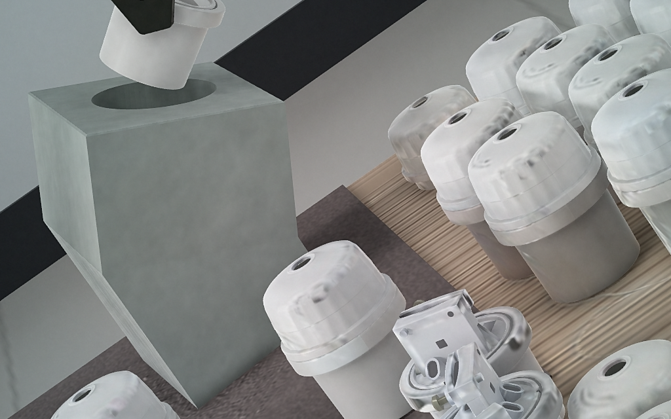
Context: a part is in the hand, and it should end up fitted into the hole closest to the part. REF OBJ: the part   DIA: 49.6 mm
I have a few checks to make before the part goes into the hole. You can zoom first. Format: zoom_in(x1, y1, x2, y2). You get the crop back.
zoom_in(0, 0, 280, 280)
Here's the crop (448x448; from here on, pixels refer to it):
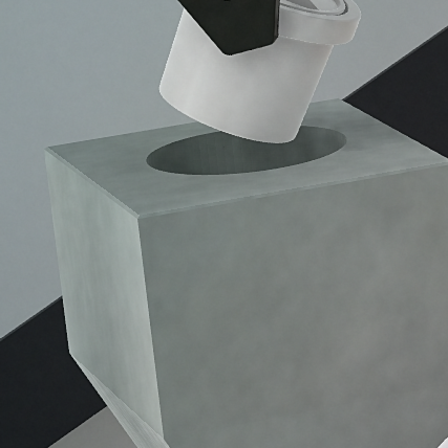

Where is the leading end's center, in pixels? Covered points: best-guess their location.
(227, 112)

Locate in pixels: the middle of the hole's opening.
(246, 149)

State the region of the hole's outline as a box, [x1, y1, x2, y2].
[146, 125, 347, 174]

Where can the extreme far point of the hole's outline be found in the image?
(244, 127)

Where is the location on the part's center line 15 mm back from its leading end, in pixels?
(245, 62)

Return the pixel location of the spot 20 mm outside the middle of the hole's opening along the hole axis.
(238, 77)

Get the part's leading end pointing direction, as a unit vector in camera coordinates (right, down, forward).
[-0.35, 0.89, 0.30]

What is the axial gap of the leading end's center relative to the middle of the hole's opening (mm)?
11 mm

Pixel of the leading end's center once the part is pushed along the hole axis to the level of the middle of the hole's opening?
(231, 151)

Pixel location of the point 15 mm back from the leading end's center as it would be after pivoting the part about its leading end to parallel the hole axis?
(221, 58)

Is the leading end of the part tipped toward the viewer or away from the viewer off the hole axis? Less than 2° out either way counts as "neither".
Away

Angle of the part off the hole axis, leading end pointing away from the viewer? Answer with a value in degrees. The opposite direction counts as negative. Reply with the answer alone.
+5
